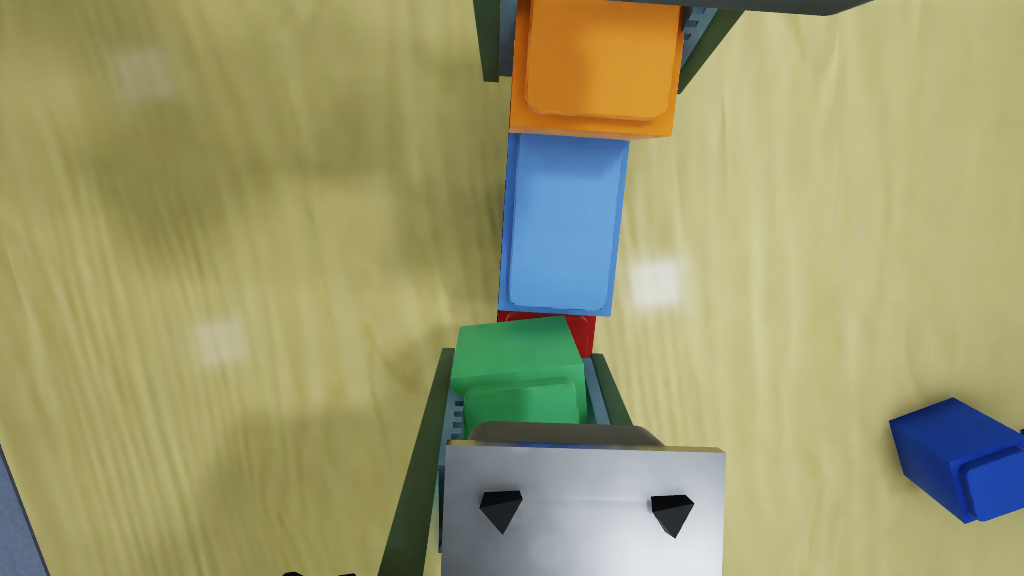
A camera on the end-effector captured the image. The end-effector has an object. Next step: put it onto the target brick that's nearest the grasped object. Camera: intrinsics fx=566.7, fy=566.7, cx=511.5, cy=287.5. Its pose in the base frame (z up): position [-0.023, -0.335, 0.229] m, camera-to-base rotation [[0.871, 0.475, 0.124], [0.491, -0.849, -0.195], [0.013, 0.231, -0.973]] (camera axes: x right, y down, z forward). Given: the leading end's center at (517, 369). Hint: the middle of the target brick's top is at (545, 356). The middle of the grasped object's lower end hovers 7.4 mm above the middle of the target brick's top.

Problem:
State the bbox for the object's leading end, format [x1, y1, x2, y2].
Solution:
[459, 314, 572, 421]
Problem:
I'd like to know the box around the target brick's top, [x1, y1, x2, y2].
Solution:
[500, 313, 591, 397]
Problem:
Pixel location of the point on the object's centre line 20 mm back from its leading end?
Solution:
(520, 397)
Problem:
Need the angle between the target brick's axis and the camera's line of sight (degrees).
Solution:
21°
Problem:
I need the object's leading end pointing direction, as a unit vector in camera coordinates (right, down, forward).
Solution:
[-0.03, -0.26, 0.97]
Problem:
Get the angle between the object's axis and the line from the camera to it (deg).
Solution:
23°
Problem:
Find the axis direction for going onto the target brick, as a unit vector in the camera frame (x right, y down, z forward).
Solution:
[-0.01, -0.23, 0.97]
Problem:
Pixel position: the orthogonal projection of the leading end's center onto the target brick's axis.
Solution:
(546, 364)
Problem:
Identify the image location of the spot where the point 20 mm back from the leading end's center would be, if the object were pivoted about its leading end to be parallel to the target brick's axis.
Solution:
(518, 395)
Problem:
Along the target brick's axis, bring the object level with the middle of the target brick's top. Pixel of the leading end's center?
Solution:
(516, 360)
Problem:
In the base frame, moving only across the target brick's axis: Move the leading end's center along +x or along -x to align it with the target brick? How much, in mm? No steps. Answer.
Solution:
+x, 7.4 mm
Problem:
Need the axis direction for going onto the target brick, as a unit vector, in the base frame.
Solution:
[0.00, 0.00, -1.00]
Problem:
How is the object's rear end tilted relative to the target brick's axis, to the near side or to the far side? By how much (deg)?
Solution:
far side, 2°
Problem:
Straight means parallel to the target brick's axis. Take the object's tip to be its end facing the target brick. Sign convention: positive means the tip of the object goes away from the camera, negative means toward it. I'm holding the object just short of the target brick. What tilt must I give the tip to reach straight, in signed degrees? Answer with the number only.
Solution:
2
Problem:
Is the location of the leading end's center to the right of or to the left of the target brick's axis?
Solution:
left
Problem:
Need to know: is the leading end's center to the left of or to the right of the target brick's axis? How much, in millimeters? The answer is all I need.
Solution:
left, 9.4 mm
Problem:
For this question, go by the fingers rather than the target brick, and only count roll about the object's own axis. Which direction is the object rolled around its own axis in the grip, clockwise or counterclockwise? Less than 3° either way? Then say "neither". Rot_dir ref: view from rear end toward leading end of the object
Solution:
counterclockwise
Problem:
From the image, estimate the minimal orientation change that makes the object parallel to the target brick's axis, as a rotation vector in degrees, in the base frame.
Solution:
[-1, -2, 0]
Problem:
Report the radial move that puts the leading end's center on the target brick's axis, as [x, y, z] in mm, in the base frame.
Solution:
[7.4, 5.8, 0.0]
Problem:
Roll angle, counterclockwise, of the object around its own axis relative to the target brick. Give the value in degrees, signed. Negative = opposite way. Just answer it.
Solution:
10
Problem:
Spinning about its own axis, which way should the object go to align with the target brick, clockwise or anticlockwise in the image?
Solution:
It should go clockwise.
